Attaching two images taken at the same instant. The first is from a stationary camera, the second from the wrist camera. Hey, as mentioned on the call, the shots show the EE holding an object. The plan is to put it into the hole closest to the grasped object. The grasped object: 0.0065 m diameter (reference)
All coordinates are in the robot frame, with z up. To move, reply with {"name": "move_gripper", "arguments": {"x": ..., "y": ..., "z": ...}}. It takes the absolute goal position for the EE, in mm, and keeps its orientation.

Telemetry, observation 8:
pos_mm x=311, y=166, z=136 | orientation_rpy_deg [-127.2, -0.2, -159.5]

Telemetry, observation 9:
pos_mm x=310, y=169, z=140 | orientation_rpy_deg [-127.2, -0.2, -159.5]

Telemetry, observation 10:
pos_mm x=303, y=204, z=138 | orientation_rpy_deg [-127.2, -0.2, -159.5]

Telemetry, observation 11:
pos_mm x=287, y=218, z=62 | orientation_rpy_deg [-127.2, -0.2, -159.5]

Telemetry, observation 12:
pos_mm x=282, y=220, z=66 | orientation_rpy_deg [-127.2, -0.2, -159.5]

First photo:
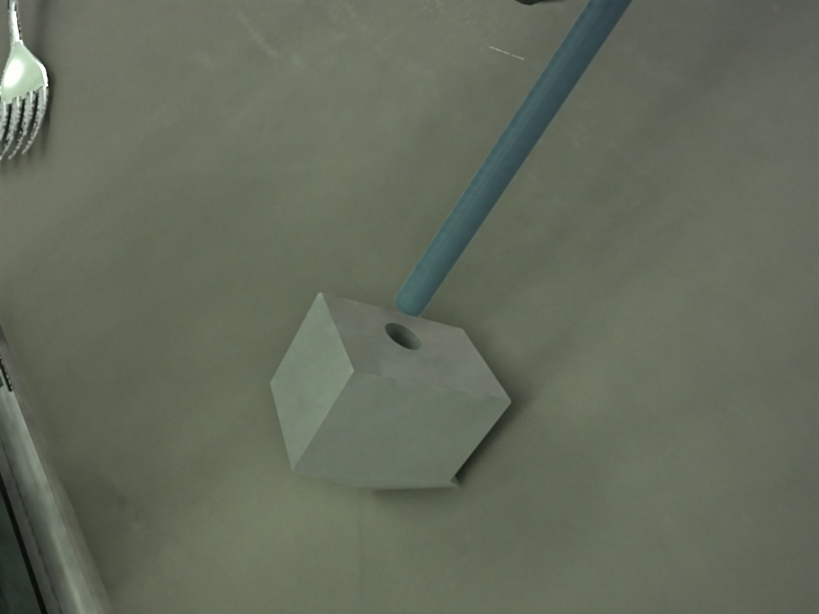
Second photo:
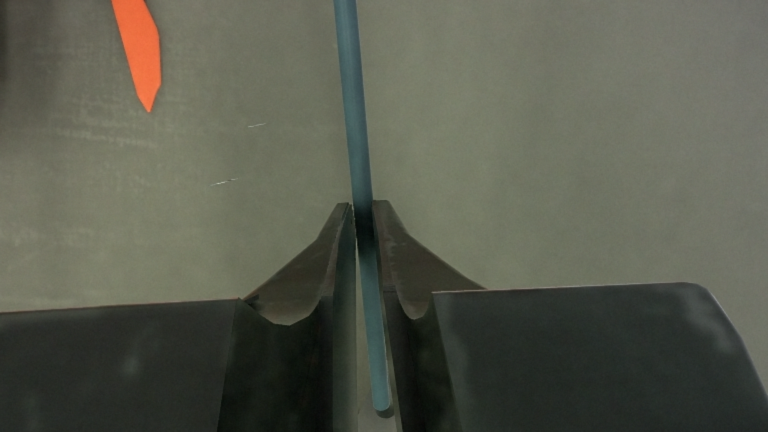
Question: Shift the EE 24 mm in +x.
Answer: {"name": "move_gripper", "arguments": {"x": 306, "y": 220, "z": 66}}
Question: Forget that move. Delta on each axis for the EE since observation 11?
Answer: x=-5, y=2, z=4
